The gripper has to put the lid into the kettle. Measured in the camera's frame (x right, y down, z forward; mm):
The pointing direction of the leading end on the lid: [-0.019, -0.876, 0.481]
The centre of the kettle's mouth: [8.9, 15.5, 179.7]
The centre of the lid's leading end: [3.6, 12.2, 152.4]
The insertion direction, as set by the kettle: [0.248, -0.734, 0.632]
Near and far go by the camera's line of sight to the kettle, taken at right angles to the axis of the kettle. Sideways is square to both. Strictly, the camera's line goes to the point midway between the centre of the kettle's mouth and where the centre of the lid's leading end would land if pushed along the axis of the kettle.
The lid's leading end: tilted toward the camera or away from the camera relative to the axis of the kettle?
toward
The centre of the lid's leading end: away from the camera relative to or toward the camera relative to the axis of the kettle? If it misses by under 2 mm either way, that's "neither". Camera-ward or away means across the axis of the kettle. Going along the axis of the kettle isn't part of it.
toward
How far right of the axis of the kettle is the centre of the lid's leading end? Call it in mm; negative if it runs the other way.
-4.4
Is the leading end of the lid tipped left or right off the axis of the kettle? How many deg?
left, 17°
